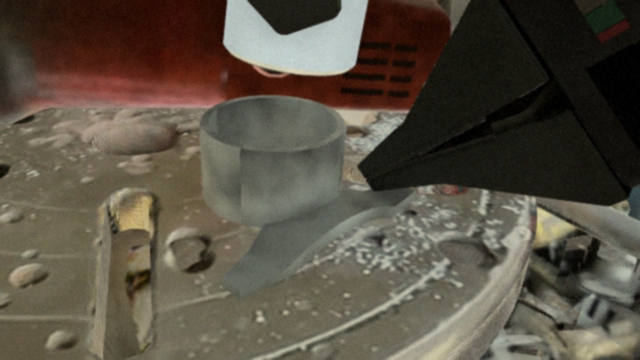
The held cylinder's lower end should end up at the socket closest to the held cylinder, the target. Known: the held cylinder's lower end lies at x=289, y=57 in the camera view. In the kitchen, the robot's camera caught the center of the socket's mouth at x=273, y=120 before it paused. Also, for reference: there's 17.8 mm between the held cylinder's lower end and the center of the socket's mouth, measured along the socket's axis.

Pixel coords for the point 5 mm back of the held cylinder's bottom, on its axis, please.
x=292, y=38
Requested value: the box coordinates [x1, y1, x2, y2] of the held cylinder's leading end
[223, 39, 353, 77]
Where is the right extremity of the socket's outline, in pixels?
x=337, y=122
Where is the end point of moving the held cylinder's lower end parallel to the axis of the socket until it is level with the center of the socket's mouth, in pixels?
x=287, y=120
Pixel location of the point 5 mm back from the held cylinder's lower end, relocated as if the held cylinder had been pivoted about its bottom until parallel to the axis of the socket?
x=289, y=38
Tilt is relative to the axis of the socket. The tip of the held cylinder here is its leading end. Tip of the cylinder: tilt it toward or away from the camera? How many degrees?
Away, 3°
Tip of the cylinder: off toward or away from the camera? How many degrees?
Toward, 3°
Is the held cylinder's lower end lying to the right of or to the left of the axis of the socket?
Right
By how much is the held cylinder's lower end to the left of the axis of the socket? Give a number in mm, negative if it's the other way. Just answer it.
-4
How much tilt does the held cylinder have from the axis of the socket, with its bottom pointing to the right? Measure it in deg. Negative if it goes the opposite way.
-7
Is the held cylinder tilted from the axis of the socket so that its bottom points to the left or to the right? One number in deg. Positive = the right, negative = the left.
-7
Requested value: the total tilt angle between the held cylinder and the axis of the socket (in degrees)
8
